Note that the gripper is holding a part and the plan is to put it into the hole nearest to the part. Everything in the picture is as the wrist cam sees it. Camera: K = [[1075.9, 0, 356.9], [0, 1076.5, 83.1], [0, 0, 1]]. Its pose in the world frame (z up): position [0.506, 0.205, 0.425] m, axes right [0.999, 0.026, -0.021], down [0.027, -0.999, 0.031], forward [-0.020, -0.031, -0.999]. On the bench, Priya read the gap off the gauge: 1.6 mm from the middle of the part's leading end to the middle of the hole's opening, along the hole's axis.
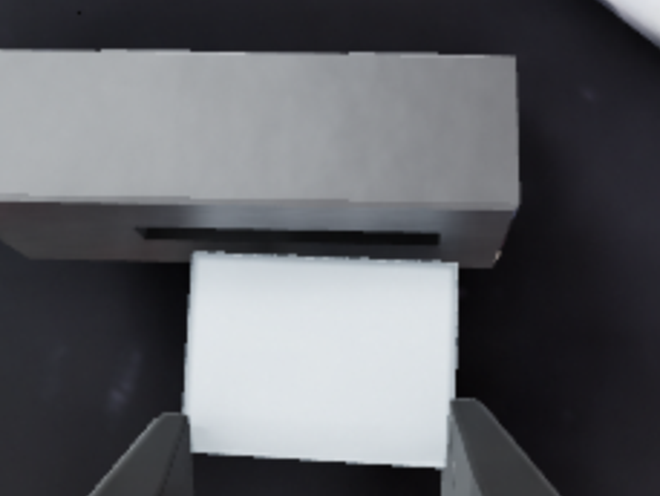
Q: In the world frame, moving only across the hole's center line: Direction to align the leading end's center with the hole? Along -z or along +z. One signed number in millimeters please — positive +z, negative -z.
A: 2.2
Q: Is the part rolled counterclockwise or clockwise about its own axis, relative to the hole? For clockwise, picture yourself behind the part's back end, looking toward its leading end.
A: Counterclockwise
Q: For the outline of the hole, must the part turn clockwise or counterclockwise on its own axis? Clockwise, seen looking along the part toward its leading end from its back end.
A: Clockwise
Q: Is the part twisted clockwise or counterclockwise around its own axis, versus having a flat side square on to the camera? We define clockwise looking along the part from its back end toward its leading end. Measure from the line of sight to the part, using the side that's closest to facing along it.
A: Counterclockwise
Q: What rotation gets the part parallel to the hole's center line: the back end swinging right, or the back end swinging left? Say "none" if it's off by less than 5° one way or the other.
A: none
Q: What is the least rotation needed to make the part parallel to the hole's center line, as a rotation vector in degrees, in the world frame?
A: [-13, 0, 1]
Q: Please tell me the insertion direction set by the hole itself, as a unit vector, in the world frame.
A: [0.00, 0.92, -0.39]
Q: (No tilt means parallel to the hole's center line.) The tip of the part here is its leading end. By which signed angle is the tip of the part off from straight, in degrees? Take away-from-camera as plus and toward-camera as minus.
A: -13°
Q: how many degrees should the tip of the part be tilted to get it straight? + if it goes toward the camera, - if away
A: -13°
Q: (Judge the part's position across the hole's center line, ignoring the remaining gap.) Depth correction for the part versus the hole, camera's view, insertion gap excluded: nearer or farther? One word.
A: nearer
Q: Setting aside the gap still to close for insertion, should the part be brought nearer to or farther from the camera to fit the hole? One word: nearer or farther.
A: nearer
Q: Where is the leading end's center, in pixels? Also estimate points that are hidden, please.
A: (324, 257)
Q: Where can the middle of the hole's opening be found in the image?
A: (288, 236)
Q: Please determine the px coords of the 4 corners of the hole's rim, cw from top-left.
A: (131, 226), (441, 232), (439, 245), (144, 239)
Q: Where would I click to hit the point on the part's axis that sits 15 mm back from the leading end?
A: (318, 407)
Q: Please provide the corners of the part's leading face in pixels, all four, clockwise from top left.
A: (192, 252), (198, 252), (458, 262), (457, 263)
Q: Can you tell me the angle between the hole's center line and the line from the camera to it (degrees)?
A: 77
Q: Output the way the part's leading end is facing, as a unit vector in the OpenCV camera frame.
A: [0.04, -0.99, 0.14]
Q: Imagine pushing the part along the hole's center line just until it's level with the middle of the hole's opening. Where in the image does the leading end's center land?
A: (325, 242)
